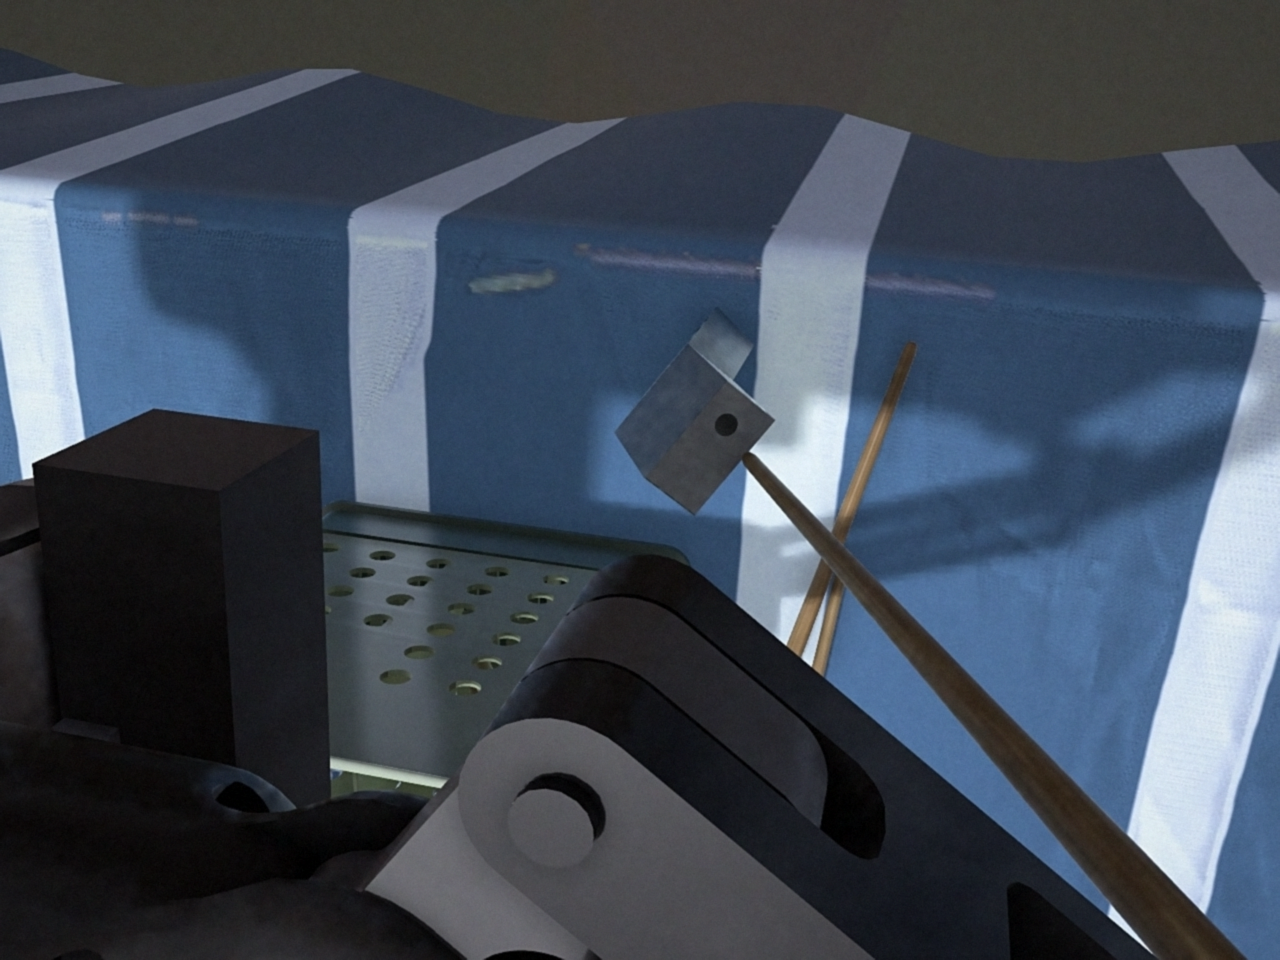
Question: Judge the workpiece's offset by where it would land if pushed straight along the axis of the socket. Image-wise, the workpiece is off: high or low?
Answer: Low
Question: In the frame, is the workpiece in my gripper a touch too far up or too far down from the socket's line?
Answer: down
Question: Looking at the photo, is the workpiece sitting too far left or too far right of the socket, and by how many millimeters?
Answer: Too far right, 5.0 mm
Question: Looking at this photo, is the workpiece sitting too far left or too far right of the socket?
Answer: It's sitting too far right.
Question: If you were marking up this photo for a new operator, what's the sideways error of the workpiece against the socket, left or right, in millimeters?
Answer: Right, 5.0 mm
